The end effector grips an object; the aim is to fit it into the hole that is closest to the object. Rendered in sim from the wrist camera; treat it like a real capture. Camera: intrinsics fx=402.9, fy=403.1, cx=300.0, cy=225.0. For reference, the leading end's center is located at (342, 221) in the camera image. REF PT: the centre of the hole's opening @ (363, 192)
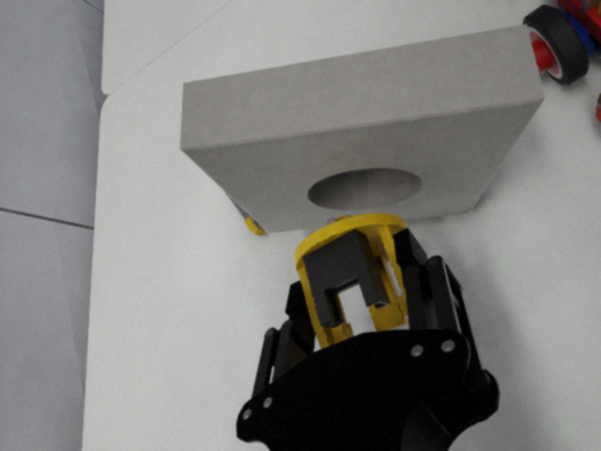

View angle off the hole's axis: 69°
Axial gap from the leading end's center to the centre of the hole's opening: 16.8 mm
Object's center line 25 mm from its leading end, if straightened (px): (345, 268)
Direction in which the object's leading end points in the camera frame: [-0.23, -0.85, 0.47]
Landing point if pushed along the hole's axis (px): (340, 192)
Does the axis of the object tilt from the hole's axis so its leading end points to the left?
Yes
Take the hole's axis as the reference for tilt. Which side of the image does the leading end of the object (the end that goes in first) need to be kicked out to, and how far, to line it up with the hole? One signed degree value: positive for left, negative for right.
-13°
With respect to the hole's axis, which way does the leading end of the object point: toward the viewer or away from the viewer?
Away
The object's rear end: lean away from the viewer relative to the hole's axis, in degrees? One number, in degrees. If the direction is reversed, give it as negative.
-10
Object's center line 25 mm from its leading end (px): (356, 263)
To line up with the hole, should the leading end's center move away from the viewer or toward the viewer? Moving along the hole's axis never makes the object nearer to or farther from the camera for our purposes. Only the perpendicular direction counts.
Away
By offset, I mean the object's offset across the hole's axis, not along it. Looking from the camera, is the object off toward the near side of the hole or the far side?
Near side
